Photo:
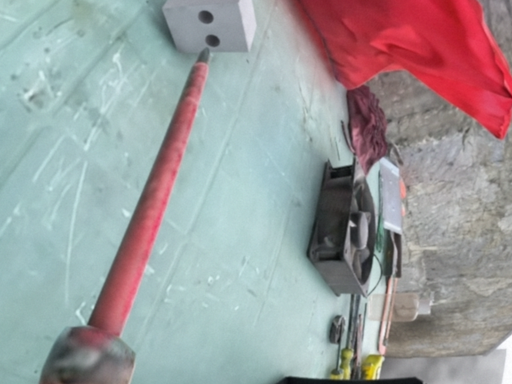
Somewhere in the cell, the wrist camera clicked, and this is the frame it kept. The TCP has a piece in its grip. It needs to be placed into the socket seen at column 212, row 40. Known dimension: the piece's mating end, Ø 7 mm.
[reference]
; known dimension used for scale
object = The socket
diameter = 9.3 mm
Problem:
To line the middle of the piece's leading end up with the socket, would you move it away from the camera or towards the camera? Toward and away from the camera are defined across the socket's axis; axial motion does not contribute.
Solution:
Away
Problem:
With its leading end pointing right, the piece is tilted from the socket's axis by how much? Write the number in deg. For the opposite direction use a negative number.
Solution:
-2.2
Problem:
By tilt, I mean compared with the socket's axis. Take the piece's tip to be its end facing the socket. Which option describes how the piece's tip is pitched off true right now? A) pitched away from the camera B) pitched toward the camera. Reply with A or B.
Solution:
A
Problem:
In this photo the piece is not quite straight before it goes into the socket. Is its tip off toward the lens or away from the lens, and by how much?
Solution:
Away from the lens, 14.4°
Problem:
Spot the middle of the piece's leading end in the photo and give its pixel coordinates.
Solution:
(206, 49)
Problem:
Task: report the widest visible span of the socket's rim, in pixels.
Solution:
16 px
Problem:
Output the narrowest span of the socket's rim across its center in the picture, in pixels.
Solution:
12 px
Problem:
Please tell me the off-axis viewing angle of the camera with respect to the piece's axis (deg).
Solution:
27.1°
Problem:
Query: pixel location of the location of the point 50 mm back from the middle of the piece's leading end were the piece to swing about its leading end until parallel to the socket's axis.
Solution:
(175, 119)
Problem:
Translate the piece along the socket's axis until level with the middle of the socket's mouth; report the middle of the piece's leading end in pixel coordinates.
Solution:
(215, 30)
